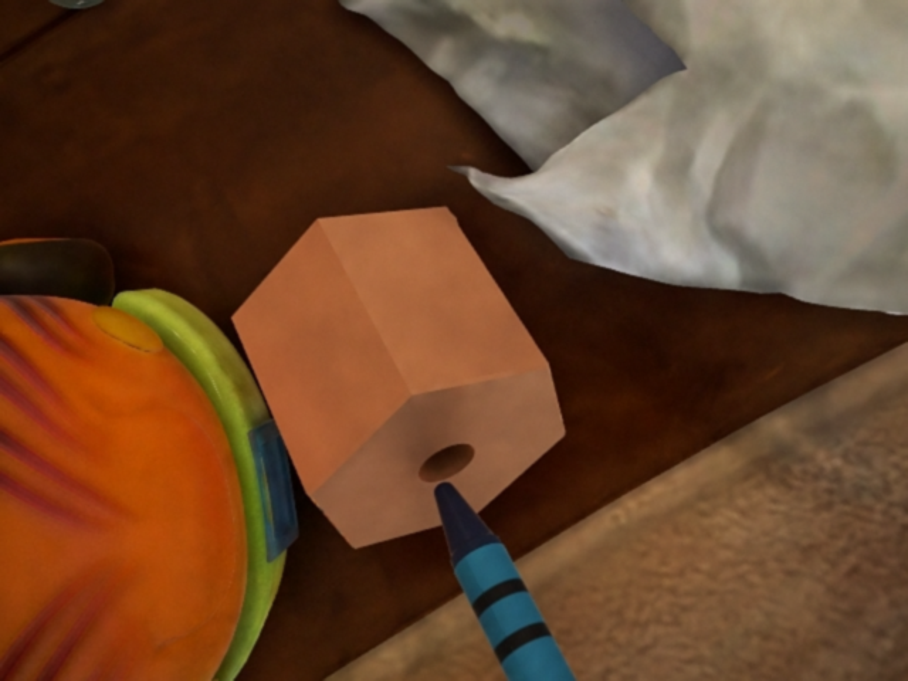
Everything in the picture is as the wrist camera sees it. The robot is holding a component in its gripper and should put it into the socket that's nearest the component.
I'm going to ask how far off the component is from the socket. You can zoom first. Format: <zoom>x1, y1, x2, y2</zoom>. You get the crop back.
<zoom>350, 371, 660, 681</zoom>
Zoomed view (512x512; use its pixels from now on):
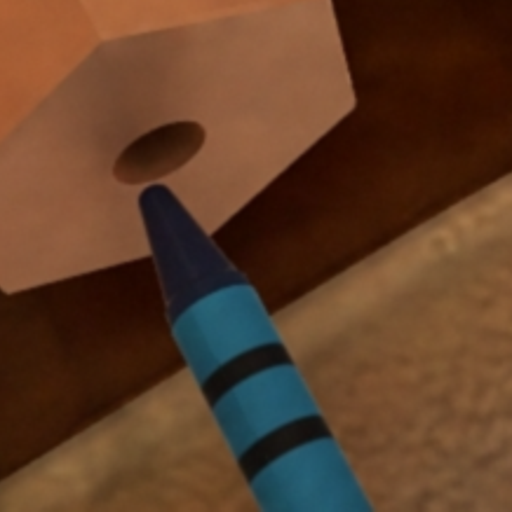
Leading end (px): (149, 188)
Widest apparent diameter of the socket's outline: 102 px
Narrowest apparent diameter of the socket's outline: 47 px
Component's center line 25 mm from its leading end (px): (284, 447)
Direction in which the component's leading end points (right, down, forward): [-0.43, -0.73, 0.53]
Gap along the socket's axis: 2.5 mm
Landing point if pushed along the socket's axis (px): (137, 166)

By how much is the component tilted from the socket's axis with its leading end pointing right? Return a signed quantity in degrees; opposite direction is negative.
0
